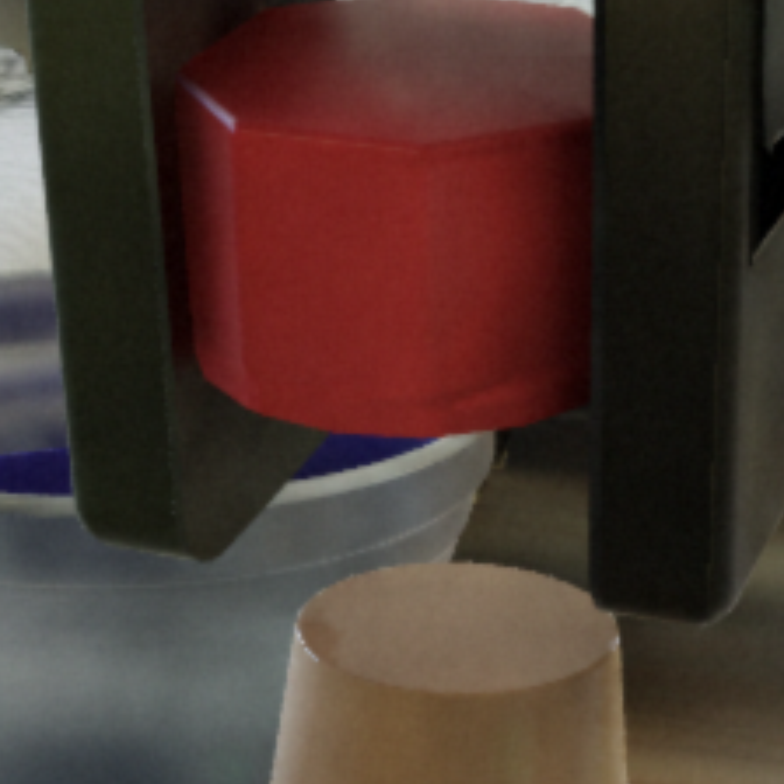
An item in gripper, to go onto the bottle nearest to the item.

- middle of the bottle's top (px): (459, 623)
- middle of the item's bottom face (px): (427, 334)
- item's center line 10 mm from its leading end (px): (422, 155)
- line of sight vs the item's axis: 65.2°
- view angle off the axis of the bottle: 65.7°
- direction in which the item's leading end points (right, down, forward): [-0.06, 0.91, 0.42]
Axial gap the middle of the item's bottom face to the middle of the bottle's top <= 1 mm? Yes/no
no
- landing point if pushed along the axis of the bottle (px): (413, 636)
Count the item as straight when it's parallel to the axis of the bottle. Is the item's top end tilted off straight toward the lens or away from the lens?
Toward the lens, 6.9 degrees.
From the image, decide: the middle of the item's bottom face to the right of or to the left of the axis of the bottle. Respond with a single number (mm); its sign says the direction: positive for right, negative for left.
-2
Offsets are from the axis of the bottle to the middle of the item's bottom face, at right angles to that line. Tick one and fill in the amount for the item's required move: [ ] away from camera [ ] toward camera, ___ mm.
Away from camera, 2 mm
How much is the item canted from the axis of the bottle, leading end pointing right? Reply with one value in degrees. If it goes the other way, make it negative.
3.6
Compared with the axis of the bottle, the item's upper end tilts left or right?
left
